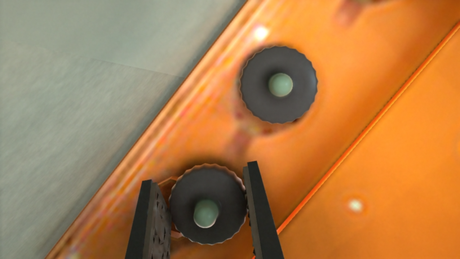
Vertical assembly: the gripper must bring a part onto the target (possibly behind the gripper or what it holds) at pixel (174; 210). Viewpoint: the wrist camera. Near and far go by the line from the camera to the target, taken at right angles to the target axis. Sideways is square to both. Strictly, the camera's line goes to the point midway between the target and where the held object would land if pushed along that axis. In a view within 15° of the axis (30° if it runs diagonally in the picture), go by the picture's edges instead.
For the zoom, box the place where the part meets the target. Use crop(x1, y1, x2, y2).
crop(90, 29, 320, 259)
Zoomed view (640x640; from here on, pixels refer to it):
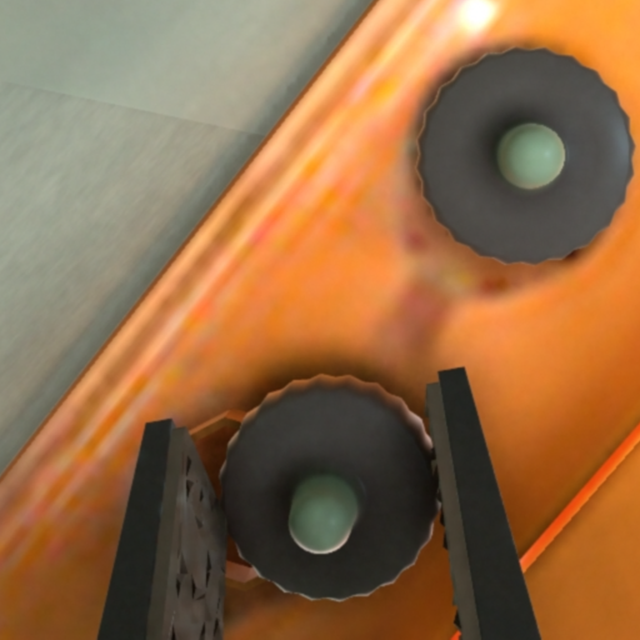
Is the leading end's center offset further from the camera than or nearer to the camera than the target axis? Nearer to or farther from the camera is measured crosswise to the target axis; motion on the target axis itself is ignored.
nearer
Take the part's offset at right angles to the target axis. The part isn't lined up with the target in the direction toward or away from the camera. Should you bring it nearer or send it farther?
Farther
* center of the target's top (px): x=234, y=504
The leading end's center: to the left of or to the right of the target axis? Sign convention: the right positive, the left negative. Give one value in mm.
13.0
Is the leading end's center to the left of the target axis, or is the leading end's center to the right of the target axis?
right
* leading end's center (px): x=333, y=479
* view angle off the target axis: 21.4 degrees
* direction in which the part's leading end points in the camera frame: [0.03, -0.10, 0.99]
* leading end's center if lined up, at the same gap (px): x=231, y=510
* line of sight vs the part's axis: 17.2 degrees
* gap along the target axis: 3.1 mm
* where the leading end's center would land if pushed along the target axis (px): x=335, y=473
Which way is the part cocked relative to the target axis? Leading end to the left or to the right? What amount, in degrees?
left, 0.5 degrees
